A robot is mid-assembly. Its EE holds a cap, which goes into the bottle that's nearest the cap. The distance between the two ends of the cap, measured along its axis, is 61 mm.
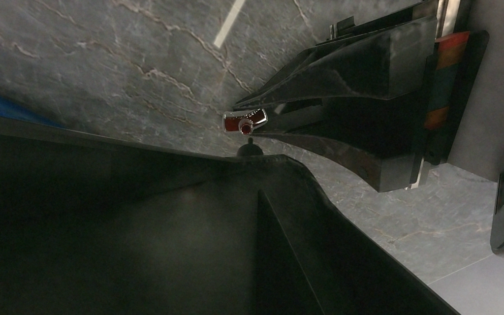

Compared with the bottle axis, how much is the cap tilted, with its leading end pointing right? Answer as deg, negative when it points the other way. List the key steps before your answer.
Leading end at (250, 139)
20 mm back along its center line: (249, 152)
If it were straight, that would be at (253, 152)
The difference has a component of 3.2 px left
At about 1.72 px/mm, that's 3.2 / 1.72 = 1.9 mm
Its rear end leans asin(1.9 / 20) = 5° that way, so its leading end points right
So: 5
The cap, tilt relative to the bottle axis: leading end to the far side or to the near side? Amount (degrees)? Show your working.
If it were straight, the cap would be seen about 23° from end-on
It's seen about 22° from end-on
Its rear end leans 23 - 22 = 1° to the near side, so its leading end points to the far side
So: far side, 1 deg
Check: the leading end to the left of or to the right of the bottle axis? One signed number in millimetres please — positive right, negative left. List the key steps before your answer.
Leading end at (250, 139), bottle at (246, 129)
Gap along the axis ≈ 21.0 mm
Pushed straight in, it lands at (248, 129)
Its miss has a component of 2.1 px right
Scale that way ≈ 1.24 px/mm
Offset = 2.1 / 1.24 = 1.7 mm
So: 1.7
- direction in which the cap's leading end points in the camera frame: [0.01, -0.48, 0.88]
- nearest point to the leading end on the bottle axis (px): (248, 139)
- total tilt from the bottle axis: 6 deg
